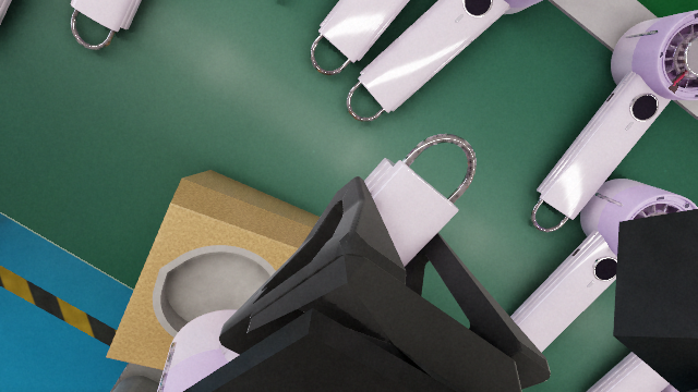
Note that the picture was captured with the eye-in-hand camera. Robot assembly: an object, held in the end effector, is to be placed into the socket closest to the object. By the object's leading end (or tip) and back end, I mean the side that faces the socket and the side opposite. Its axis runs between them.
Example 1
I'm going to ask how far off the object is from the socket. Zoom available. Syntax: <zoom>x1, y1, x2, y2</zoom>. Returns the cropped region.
<zoom>110, 150, 350, 390</zoom>
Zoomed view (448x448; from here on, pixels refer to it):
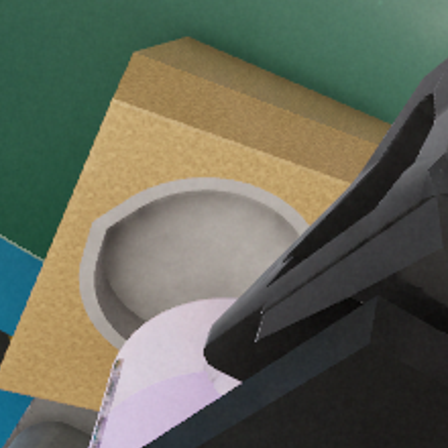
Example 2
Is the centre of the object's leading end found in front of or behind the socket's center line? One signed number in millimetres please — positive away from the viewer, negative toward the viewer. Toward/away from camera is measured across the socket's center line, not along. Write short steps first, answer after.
Leading end at [223, 380], socket at [205, 280]
Gap along the axis ≈ 34.8 mm
Pushed straight in, it lands at [229, 306]
Its miss has a component of 24.7 px away from the viewer
Scale that way ≈ 2.48 px/mm
Offset = 24.7 / 2.48 = 10.0 mm
Answer: 10.0
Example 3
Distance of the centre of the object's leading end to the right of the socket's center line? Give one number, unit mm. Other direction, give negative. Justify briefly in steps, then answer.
Leading end at [223, 380], socket at [205, 280]
Gap along the axis ≈ 34.8 mm
Pushed straight in, it lands at [229, 306]
Its miss has a component of 26.8 px to the right
Scale that way ≈ 3.1 px/mm
Offset = 26.8 / 3.1 = 8.6 mm
Answer: 8.6
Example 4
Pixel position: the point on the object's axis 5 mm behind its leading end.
[222, 393]
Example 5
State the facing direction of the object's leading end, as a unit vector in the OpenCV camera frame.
[-0.17, -0.40, 0.90]
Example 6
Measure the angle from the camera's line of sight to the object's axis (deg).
44
